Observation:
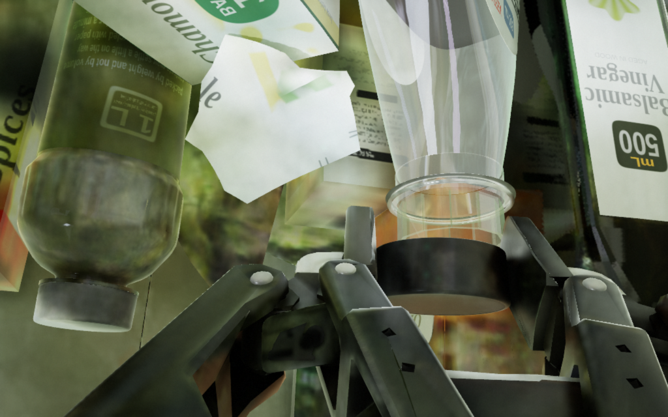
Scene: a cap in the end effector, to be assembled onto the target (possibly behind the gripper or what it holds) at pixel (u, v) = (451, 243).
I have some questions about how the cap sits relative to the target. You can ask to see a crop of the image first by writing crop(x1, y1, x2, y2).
crop(280, 80, 560, 360)
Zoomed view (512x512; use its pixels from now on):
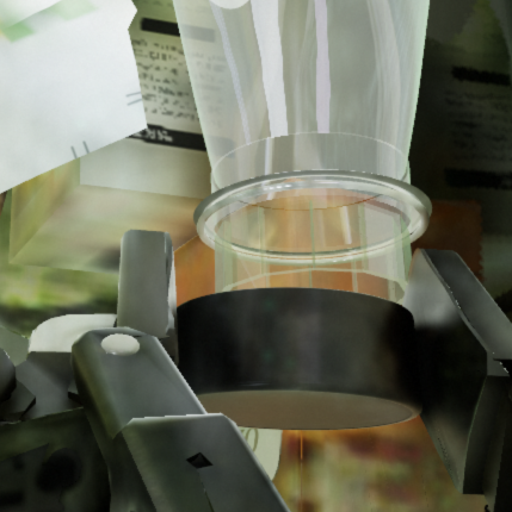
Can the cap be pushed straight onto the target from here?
No. Move the cap 0.0040 m to the right and 0.0108 m away from the viewer. Then slide it straight on.
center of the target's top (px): (313, 298)
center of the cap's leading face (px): (288, 317)
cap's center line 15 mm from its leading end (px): (290, 411)
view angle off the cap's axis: 76 degrees
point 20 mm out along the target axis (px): (317, 415)
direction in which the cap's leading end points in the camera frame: [0.04, -0.95, 0.31]
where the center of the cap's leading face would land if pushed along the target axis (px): (287, 280)
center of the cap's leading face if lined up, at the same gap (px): (314, 334)
